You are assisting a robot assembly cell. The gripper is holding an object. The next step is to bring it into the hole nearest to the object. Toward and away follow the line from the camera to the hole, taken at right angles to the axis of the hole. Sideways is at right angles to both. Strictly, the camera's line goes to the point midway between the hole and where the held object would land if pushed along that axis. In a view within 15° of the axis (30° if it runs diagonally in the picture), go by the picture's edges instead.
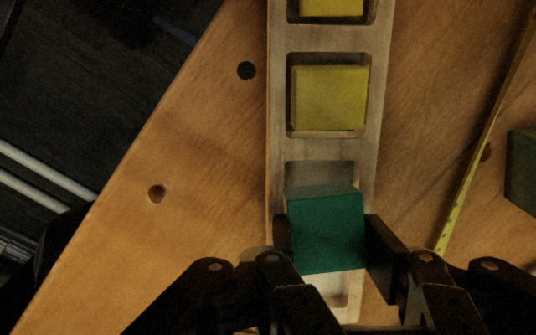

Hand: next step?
Swing the object's back end 4° left and 10° to the far side, pivoting on its leading end. Twist it 6° clockwise, as seen from its back end. Shift the object 5 mm right and 4 mm to the near side. Then slide it straight in.

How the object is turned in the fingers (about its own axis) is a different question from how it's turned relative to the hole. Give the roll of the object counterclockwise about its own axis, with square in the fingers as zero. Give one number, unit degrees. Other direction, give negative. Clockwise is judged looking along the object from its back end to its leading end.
7

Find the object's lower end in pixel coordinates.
(318, 218)

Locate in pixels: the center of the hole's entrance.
(321, 197)

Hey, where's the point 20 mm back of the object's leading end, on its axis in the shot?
(326, 232)

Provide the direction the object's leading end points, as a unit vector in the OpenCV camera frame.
[-0.04, -0.17, 0.98]

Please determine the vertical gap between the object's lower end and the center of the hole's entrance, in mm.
11 mm
